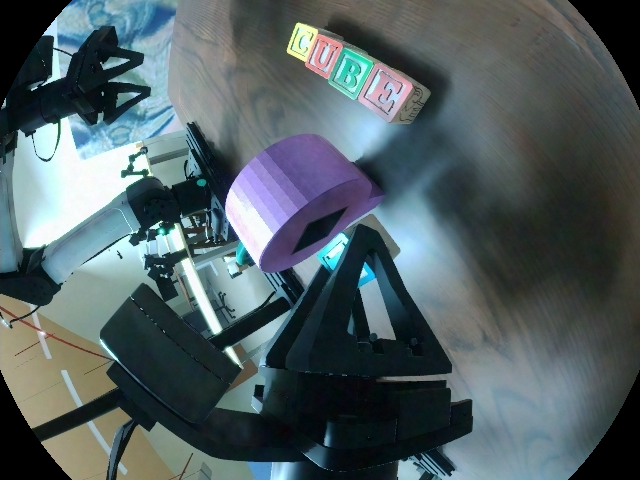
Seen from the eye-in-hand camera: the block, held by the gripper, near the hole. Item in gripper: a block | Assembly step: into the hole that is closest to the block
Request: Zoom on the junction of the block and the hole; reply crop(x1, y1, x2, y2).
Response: crop(260, 130, 430, 300)
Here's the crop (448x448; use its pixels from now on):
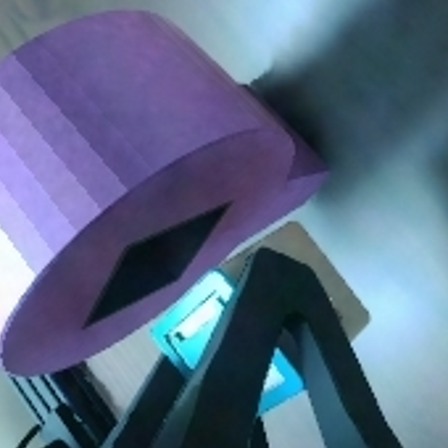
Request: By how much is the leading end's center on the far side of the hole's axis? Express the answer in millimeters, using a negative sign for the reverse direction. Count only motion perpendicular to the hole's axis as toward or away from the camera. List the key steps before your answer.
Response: Leading end at [220, 273], hole at [156, 266]
Gap along the axis ≈ 12.5 mm
Pushed straight in, it lands at [186, 232]
Its miss has a component of 6.7 px to the near side
Scale that way ≈ 1.26 px/mm
Offset = 6.7 / 1.26 = 5.3 mm
=> -5.3
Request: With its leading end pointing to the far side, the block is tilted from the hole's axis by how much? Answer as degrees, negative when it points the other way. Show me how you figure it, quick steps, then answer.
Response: If it were straight, the block would be seen about 77° from end-on
It's seen about 85° from end-on
Its rear end leans 85 - 77 = 8° to the far side, so its leading end points to the near side
=> -8
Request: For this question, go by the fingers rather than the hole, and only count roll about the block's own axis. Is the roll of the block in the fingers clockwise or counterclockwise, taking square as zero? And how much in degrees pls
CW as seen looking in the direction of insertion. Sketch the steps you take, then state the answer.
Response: Across its leading end, its midline runs from [188, 302] to [258, 238]
Square in the fingers, that would run from [189, 302] to [257, 239]
So it's rolled about 1° clockwise
=> clockwise, 1 deg
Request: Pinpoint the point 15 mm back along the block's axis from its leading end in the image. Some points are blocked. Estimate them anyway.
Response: [261, 326]
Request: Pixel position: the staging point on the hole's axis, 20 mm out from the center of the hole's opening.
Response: [208, 330]
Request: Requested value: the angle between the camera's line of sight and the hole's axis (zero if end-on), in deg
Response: 73 deg
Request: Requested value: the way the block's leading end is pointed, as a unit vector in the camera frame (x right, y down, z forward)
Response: [-0.60, -0.79, 0.13]
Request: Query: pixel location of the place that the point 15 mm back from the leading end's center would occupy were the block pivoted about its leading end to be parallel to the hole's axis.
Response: [263, 324]
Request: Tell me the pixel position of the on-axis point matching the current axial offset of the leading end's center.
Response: [188, 306]
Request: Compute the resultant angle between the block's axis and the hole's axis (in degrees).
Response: 8 deg
